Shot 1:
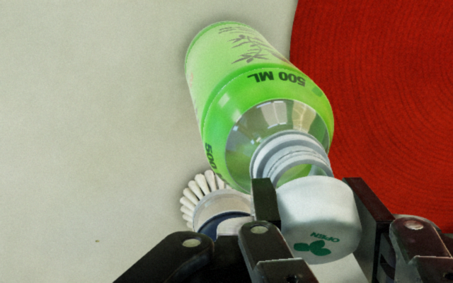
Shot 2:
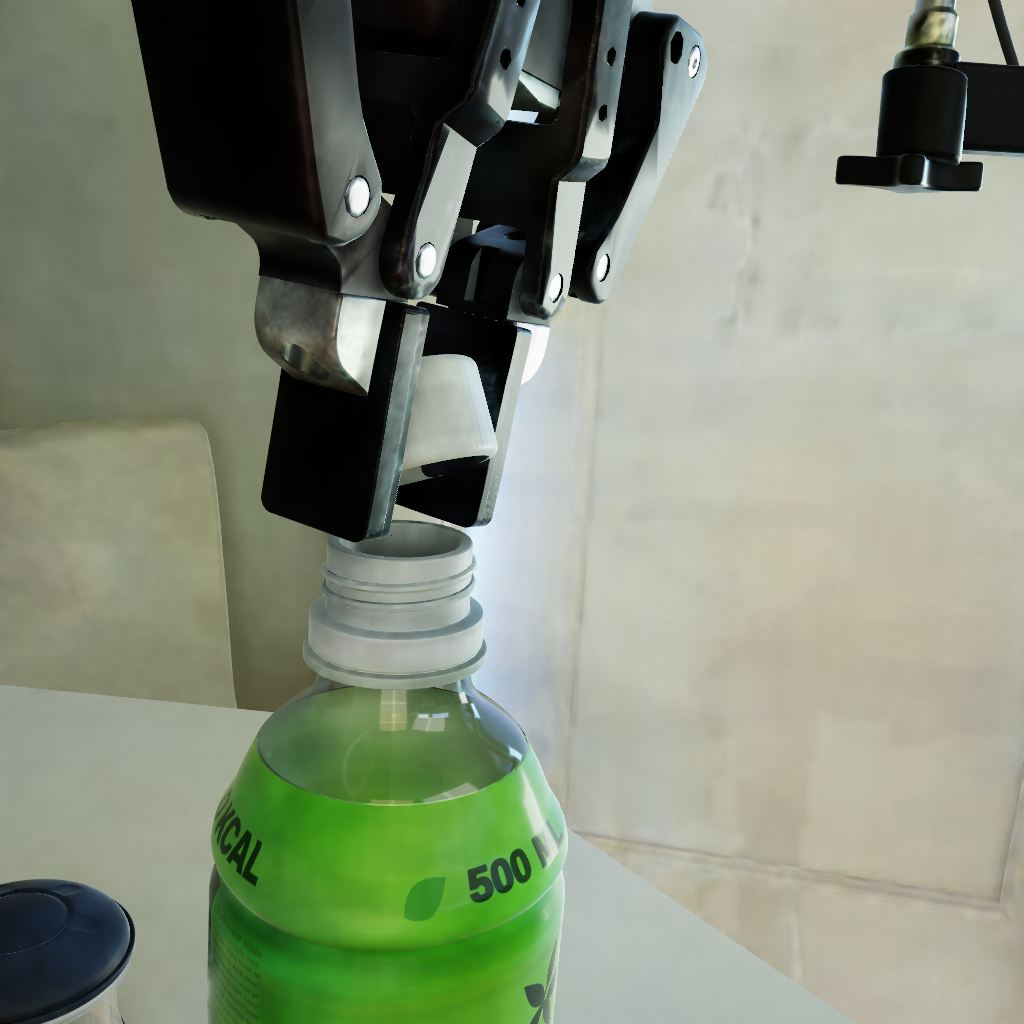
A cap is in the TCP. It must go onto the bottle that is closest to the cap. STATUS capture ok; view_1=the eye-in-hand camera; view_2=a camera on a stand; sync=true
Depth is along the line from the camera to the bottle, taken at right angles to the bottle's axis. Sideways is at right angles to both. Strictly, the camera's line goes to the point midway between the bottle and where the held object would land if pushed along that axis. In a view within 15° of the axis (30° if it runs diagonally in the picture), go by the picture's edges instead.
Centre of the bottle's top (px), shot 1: [302, 189]
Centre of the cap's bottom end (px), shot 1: [310, 200]
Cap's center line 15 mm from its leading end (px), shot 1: [316, 238]
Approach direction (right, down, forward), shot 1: [-0.14, -0.39, 0.91]
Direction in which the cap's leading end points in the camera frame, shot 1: [-0.02, -0.72, 0.69]
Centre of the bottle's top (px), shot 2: [400, 538]
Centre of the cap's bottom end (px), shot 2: [414, 474]
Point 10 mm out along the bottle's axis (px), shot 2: [402, 482]
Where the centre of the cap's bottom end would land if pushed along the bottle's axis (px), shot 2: [412, 539]
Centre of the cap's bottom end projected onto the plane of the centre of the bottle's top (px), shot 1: [300, 185]
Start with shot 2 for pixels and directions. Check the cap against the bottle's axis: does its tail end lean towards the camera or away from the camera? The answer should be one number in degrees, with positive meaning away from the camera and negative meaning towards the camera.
19
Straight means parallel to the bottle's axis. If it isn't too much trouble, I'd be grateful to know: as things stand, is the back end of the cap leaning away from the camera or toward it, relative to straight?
Away
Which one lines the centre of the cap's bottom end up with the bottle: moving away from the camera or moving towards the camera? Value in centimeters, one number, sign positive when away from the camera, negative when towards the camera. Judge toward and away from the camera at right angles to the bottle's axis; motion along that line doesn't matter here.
0.03
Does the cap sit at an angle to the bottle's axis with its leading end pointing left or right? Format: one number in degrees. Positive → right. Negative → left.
15
